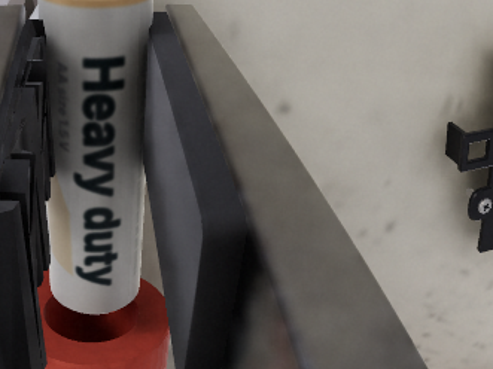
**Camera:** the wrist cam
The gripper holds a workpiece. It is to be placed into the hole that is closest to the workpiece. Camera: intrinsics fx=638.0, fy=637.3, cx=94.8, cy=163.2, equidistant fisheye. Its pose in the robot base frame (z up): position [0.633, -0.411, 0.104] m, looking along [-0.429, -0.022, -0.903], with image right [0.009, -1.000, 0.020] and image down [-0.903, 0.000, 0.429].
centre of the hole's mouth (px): (91, 311)
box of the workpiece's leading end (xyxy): [50, 259, 139, 318]
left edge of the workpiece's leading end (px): (50, 286)
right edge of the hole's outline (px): (139, 311)
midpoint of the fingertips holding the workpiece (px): (94, 75)
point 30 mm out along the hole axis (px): (92, 143)
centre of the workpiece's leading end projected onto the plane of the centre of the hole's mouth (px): (94, 311)

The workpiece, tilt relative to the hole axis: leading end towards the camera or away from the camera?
away

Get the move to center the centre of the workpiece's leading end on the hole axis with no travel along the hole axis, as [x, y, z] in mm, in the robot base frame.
[0.0, 0.5, -0.2]

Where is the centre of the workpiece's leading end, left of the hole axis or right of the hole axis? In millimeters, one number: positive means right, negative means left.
0.5

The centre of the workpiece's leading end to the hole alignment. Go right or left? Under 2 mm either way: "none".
none

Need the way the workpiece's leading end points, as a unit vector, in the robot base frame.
[-1.00, -0.01, -0.09]
